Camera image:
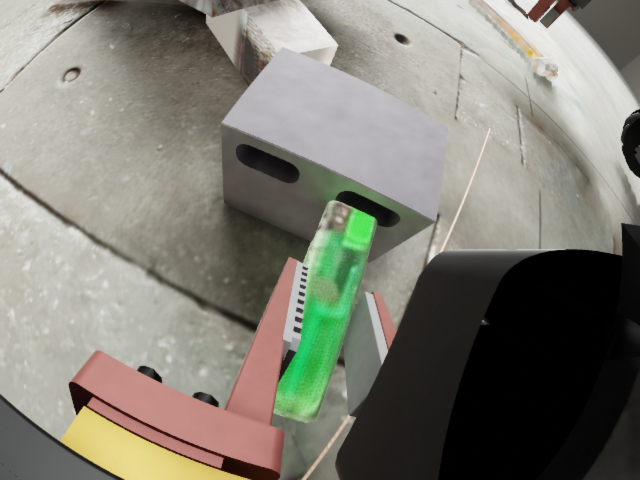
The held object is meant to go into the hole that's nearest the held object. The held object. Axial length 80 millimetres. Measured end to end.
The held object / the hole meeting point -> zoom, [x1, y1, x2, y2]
[180, 160, 440, 420]
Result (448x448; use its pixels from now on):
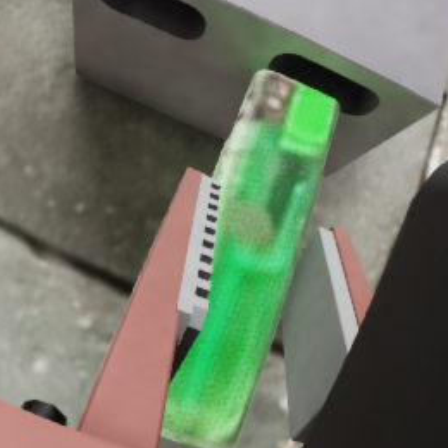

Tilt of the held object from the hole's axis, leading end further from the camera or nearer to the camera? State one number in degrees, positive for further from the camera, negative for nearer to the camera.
0

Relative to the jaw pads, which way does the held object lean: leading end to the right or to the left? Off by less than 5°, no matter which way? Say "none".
none

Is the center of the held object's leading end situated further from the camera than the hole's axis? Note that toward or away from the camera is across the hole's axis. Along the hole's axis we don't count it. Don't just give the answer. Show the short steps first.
Leading end at (296, 93), hole at (323, 86)
Gap along the axis ≈ 0.2 mm
Pushed straight in, it lands at (296, 92)
Its miss has a component of 14.8 px further from the camera
Scale that way ≈ 2.2 px/mm
Offset = 14.8 / 2.2 = 6.7 mm
So: Yes

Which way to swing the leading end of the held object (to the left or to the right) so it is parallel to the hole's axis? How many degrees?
1° right
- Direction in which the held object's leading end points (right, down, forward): [0.32, -0.87, 0.38]
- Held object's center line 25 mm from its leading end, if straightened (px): (263, 189)
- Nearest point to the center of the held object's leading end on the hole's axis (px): (323, 87)
